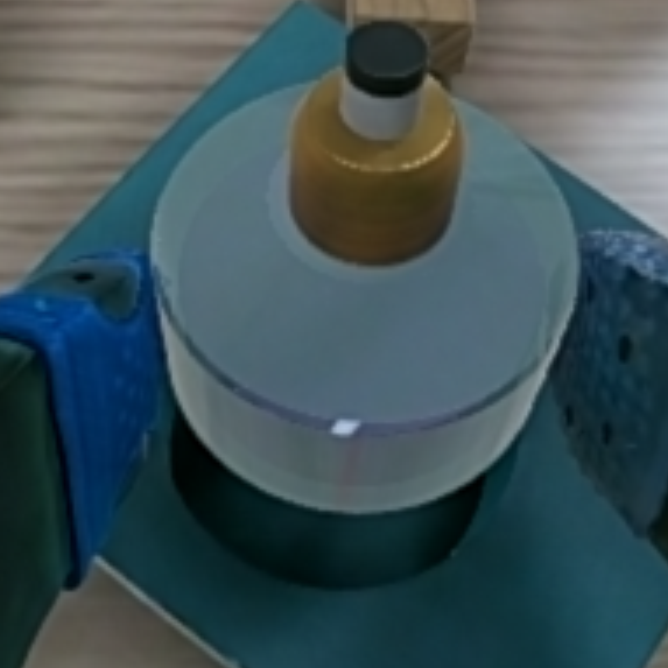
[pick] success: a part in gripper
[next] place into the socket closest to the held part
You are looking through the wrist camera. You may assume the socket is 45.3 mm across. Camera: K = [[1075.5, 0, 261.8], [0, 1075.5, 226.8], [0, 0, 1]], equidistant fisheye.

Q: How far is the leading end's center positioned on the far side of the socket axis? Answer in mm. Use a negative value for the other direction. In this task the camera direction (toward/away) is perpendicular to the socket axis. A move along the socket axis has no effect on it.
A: 5.5

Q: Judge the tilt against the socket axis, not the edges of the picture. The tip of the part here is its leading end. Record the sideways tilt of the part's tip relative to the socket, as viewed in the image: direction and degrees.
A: Right, 4°

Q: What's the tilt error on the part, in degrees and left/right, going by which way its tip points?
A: 4° right

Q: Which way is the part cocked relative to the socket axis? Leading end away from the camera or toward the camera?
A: toward

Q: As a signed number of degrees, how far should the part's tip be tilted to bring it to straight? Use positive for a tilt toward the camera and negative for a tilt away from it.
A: -9°

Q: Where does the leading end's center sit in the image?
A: (355, 340)

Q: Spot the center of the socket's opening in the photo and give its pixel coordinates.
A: (341, 408)

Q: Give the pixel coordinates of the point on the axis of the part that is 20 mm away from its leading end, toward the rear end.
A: (366, 242)

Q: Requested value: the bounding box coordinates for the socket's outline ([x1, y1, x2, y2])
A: [159, 243, 520, 589]

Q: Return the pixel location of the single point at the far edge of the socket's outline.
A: (385, 249)

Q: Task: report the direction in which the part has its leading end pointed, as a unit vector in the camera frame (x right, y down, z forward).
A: [0.01, 0.58, 0.81]

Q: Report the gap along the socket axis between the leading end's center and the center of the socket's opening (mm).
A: 9.6

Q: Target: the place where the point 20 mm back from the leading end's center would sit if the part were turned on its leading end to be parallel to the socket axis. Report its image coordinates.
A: (373, 271)

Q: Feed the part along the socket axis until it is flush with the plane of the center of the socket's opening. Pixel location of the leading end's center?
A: (347, 366)

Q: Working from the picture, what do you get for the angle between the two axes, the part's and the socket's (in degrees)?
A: 10
